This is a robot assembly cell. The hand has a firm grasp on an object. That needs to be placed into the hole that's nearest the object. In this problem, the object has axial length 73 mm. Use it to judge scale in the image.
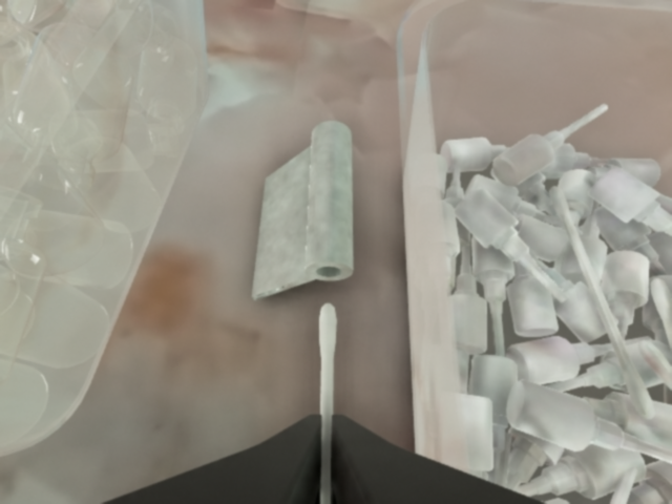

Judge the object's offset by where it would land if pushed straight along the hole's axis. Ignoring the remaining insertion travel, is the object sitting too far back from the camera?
No.
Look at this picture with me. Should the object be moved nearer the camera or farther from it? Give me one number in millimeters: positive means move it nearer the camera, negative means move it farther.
-3.4 mm
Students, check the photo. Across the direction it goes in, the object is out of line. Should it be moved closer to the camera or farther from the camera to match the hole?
Farther
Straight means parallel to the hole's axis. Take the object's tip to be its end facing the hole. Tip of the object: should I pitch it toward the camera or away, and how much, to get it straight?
Away, 8°
